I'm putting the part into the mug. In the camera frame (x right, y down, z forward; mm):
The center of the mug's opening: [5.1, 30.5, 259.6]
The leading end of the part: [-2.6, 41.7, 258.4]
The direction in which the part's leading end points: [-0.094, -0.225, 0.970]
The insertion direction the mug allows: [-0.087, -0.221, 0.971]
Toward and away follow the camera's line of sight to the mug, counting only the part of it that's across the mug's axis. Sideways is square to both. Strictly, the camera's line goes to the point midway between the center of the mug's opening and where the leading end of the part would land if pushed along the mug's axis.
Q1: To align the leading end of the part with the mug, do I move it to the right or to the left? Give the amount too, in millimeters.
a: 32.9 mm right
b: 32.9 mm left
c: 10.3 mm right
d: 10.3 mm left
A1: c
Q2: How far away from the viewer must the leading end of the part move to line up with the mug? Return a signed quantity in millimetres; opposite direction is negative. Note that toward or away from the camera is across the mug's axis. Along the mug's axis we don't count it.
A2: -8.5
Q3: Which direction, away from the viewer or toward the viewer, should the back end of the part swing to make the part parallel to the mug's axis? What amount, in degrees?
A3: 0°
